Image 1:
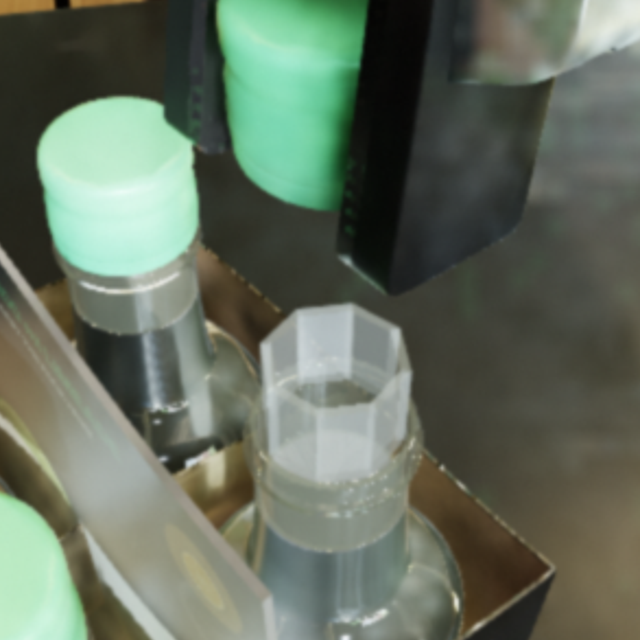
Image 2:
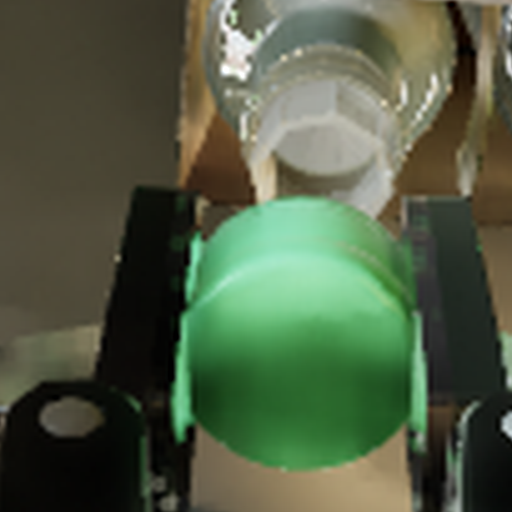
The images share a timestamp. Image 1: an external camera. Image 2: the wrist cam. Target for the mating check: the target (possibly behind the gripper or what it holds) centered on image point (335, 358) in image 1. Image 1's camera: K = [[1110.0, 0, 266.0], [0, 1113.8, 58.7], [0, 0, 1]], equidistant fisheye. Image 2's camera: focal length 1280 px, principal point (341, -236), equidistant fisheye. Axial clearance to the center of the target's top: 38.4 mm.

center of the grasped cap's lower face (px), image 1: (348, 133)
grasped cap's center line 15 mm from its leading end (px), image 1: (343, 17)
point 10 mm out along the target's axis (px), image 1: (336, 306)
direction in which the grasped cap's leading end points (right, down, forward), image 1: [0.08, 0.81, 0.57]
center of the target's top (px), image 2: (322, 179)
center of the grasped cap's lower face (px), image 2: (302, 298)
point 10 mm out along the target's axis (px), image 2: (320, 205)
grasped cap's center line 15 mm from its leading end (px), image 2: (301, 355)
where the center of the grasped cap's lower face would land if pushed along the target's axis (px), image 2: (311, 178)
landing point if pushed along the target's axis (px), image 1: (342, 364)
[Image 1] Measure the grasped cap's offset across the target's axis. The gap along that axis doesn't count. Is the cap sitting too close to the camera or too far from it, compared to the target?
Too close
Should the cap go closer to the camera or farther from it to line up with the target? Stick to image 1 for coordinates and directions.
Farther
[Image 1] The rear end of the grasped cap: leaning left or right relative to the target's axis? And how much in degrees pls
left, 3°
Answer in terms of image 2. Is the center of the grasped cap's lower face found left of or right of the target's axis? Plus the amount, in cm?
left, 0.2 cm
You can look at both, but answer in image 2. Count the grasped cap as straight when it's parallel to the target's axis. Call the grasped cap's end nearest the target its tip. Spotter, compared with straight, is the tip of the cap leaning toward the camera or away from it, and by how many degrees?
Away from the camera, 3°
